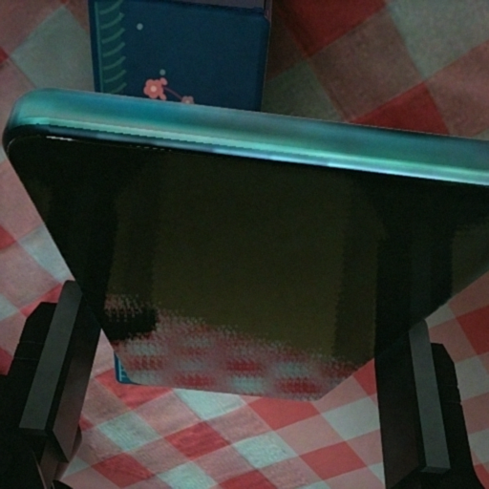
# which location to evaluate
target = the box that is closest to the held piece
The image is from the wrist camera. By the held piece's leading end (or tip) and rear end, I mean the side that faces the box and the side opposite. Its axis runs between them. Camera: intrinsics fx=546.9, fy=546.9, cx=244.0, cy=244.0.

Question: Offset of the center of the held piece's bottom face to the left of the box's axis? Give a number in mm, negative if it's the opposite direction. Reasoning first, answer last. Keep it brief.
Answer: Leading end at (243, 309), box at (175, 242)
Gap along the axis ≈ 51.8 mm
Pushed straight on, it lands at (250, 205)
Its miss has a component of 68.6 px right
Scale that way ≈ 2.9 px/mm
Offset = 68.6 / 2.9 = 23.7 mm
Answer: -23.7
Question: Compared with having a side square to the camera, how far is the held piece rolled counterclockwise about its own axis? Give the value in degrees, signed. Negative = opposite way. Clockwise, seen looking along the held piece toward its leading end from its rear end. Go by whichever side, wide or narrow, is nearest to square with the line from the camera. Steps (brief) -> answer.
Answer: Across its leading end, its midline runs from (97, 294) to (387, 324)
Square to the camera, that would run from (98, 297) to (389, 322)
So it's rolled about 4° clockwise
Answer: -4
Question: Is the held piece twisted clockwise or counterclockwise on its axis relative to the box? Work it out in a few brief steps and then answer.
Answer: Across its leading end, its midline runs from (97, 294) to (387, 324)
Matched to the box, that would run from (97, 296) to (388, 323)
So it's rolled about 2° clockwise
Answer: clockwise
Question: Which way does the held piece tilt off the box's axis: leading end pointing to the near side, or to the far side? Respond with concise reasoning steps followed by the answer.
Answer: If it were straight, the held piece would be seen about 42° from end-on
It's seen about 71° from end-on
Its rear end leans 71 - 42 = 29° to the far side, so its leading end points to the near side
Answer: near side
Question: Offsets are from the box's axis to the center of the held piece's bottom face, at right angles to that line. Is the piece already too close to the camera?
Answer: Yes
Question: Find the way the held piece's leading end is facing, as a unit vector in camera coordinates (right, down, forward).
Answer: [0.08, -0.90, 0.43]
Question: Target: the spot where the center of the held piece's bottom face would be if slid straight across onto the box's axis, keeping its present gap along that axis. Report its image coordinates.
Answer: (147, 349)
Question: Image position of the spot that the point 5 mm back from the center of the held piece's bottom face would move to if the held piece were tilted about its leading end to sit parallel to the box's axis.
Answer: (242, 323)
